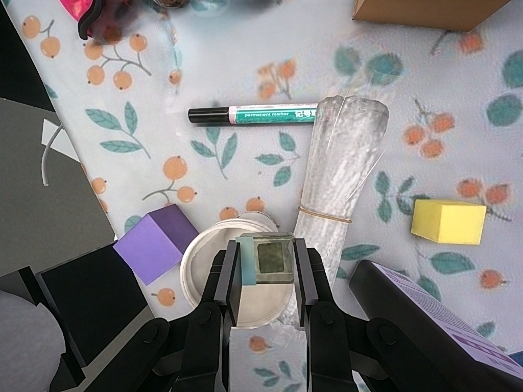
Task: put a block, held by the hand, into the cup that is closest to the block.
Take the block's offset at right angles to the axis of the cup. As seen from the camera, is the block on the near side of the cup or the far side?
near
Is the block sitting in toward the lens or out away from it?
in
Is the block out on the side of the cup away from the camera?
No
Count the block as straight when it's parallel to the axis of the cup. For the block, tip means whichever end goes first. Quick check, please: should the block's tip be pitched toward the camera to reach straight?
Yes
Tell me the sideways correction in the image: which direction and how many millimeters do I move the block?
Left, 15 mm
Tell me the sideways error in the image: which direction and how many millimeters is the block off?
Right, 15 mm
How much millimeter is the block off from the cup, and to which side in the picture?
15 mm to the right
